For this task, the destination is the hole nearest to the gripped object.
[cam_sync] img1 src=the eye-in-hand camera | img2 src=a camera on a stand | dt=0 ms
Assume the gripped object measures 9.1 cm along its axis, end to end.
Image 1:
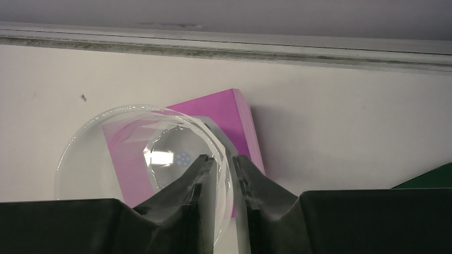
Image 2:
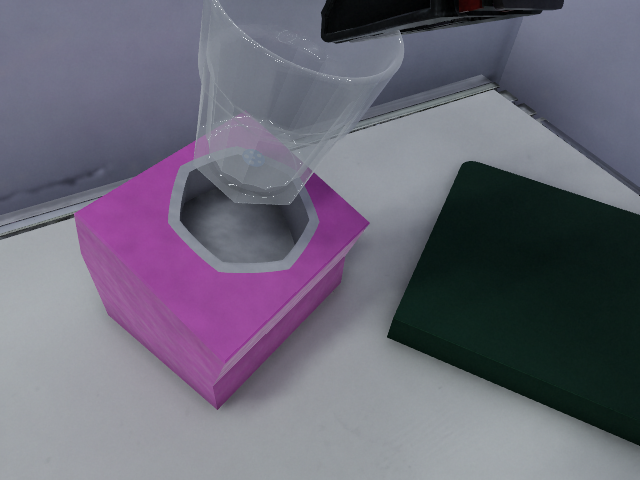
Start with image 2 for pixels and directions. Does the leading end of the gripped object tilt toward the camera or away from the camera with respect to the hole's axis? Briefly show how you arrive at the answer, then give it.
Leading end at (252, 159)
50 mm back along its center line: (281, 87)
If it were straight, that would be at (274, 92)
The difference has a component of 7.4 px away from the camera
At about 1.51 px/mm, that's 7.4 / 1.51 = 4.9 mm
Its back end leans asin(4.9 / 50) = 6° that way, so its leading end points toward the camera
Answer: toward

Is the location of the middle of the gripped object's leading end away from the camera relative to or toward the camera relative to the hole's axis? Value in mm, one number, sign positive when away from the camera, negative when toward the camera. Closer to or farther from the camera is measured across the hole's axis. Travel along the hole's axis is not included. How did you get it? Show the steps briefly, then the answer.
Image 2: leading end at (252, 159), hole at (245, 207)
Image 1: leading end at (183, 158), hole at (189, 162)
Let g be the gap along the axis, d the offset away from image 2's camera, and s the offset to the right in image 2
s ≈ -4.5 mm
In image 2 it looks 25.5 mm out along the axis: 0.57 g + 0.82 d + 0.01 s = 25.5
In image 1 it looks 1.6 mm out along the axis: 0.37 g - 0.93 d - 0.08 s = 1.6
Solving: g = 29.7 mm, d = 10.5 mm
Answer: 10.5

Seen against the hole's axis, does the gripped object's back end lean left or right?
right

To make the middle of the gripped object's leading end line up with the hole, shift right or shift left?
right
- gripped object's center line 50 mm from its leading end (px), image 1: (165, 174)
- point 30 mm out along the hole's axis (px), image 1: (178, 172)
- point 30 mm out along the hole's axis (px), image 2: (256, 176)
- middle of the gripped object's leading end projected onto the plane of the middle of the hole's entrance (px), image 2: (242, 190)
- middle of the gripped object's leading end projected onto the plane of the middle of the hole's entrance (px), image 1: (194, 151)

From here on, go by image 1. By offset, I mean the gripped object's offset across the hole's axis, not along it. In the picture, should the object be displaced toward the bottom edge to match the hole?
Yes

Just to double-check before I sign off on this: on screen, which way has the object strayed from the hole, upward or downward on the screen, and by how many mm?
Upward, 10.6 mm

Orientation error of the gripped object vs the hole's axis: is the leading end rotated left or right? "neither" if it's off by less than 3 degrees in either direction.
left

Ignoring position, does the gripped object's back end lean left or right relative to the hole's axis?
right
